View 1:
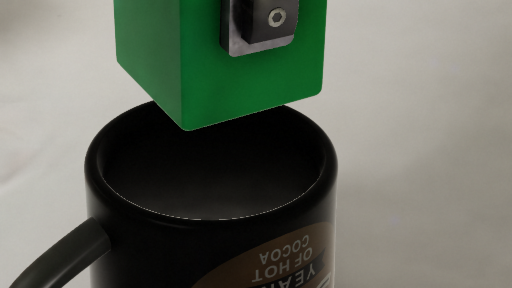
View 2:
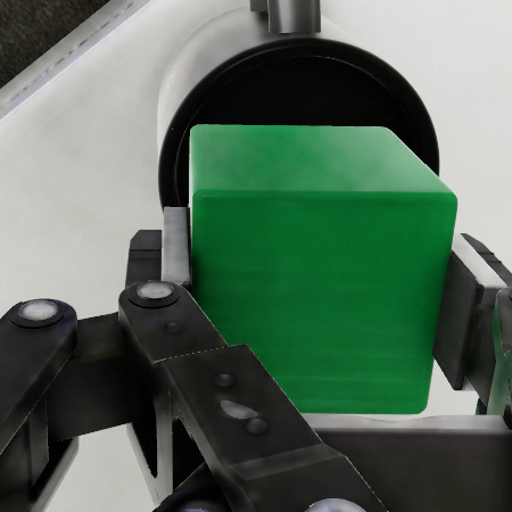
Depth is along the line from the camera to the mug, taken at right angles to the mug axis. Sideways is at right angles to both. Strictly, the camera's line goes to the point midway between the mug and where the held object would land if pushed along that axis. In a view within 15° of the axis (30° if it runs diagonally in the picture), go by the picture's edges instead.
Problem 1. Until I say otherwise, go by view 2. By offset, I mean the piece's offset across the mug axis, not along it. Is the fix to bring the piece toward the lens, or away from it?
Away from the lens, 7.0 mm.
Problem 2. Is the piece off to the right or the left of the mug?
It's off to the left.
